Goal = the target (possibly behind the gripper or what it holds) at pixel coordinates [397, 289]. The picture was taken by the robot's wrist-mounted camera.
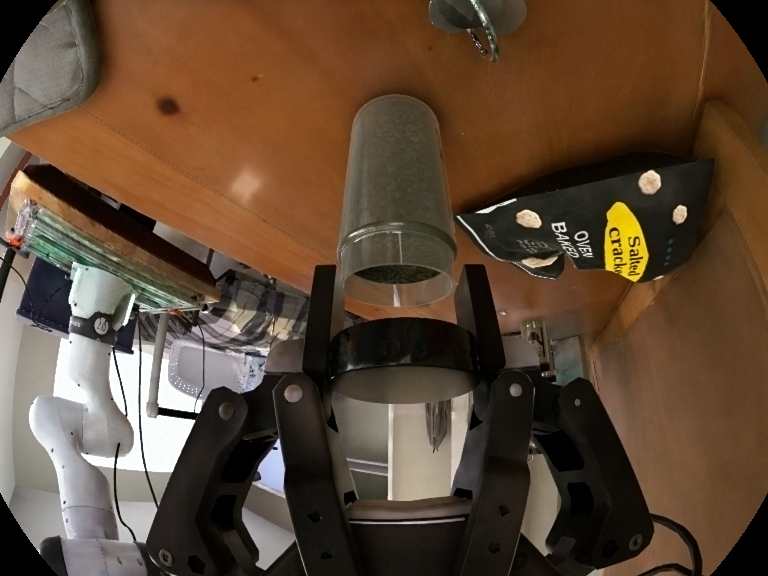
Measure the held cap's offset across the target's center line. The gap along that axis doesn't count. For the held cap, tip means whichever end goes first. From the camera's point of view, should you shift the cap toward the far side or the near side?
The far side
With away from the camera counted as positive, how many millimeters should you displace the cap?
5 mm
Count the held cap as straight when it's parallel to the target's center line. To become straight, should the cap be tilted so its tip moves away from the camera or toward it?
It should be tilted so its tip moves toward the camera.
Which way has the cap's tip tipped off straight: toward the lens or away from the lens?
Away from the lens, by 11°.
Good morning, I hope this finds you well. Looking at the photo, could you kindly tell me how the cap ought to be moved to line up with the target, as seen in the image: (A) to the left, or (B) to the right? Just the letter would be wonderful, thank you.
A
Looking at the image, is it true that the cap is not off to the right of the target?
No
